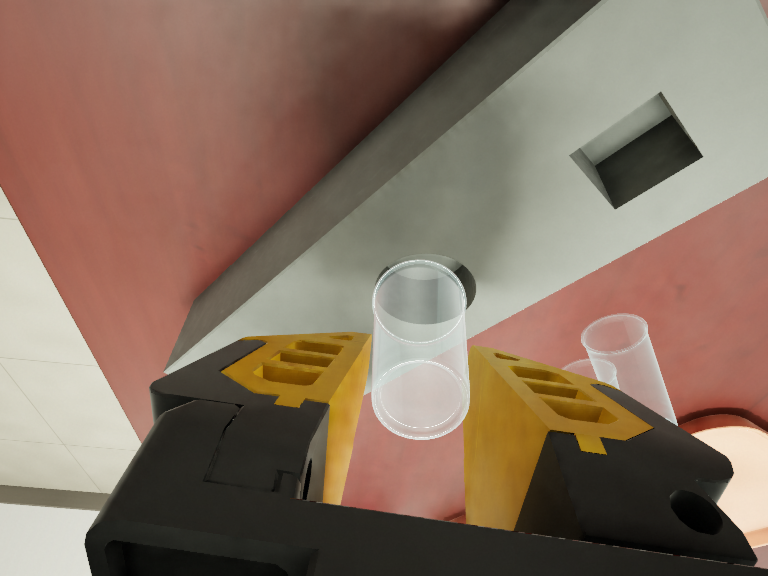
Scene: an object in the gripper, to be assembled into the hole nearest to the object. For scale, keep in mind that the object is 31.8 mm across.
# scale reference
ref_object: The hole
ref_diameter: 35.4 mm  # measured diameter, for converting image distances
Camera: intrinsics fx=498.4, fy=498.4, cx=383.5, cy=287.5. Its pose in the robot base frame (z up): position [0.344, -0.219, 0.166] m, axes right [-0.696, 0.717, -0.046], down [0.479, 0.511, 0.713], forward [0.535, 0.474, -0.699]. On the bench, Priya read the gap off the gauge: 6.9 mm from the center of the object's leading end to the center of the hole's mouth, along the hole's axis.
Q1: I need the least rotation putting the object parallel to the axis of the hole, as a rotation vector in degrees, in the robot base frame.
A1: [-16, 15, 0]

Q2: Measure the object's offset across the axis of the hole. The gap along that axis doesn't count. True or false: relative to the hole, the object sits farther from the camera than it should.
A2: False

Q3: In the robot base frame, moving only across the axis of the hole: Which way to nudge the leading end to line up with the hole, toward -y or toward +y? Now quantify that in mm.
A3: +y, 3 mm

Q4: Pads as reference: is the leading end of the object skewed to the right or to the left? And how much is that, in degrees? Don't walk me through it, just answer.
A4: Left, 1.1 degrees

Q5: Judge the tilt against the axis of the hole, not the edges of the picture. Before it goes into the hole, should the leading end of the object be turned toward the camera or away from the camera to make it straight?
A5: toward

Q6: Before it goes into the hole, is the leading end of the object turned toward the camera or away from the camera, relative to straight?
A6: away

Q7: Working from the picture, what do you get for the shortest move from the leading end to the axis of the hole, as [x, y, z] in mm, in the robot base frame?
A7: [-0.6, 2.5, 0.0]

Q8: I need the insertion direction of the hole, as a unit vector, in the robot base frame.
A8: [0.00, 0.00, -1.00]

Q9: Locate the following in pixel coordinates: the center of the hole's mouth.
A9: (425, 291)

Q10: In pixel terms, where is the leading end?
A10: (418, 303)

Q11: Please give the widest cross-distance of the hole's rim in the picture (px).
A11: 102 px

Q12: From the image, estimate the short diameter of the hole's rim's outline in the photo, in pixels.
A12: 70 px

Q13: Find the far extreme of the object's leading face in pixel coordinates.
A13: (419, 344)

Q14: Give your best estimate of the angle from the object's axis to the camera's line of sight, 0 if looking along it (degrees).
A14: 24.9 degrees

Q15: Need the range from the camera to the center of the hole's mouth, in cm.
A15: 17.5 cm

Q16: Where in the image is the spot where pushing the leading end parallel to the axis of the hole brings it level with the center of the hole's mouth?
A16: (418, 288)
